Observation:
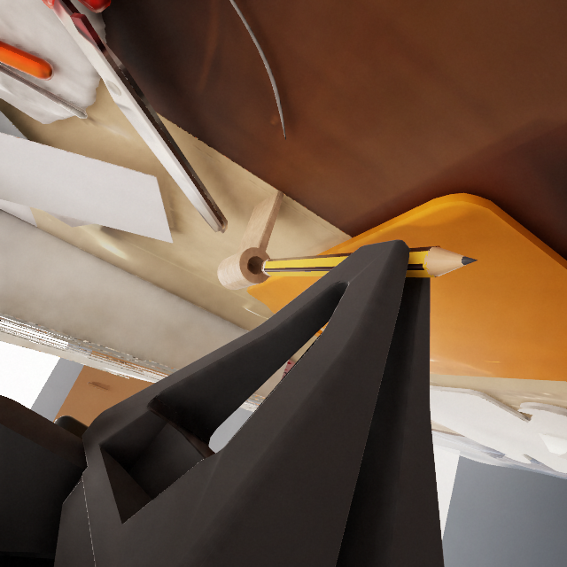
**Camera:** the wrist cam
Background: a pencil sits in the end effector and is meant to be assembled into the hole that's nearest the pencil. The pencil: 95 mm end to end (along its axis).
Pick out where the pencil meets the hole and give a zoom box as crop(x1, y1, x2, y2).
crop(220, 200, 320, 300)
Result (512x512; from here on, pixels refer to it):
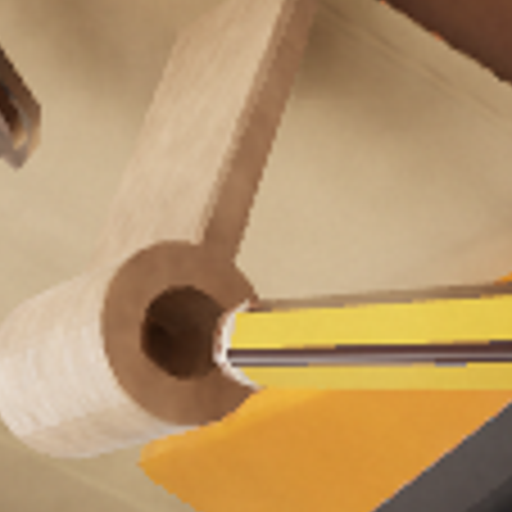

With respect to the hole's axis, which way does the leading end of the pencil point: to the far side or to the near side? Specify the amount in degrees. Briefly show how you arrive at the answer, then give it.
Leading end at (245, 344)
30 mm back along its center line: (438, 337)
If it were straight, that would be at (459, 273)
The difference has a component of 37.5 px to the near side
At about 12.42 px/mm, that's 37.5 / 12.42 = 3.0 mm
Its back end leans asin(3.0 / 30) = 6° that way, so its leading end points to the far side
So: 6° to the far side

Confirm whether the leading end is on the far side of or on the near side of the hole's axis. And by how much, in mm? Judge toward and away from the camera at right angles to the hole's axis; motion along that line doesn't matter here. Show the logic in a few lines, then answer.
Leading end at (245, 344), hole at (186, 332)
Gap along the axis ≈ 8.6 mm
Pushed straight in, it lands at (196, 360)
Its miss has a component of 0.5 px to the far side
Scale that way ≈ 10.73 px/mm
Offset = 0.5 / 10.73 = 0.0 mm
So: 0.0 mm

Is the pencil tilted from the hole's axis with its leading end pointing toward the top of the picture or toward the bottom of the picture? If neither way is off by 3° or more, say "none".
up
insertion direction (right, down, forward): [-0.51, 0.12, 0.85]
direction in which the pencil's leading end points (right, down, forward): [-0.46, -0.02, 0.89]
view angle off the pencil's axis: 25°
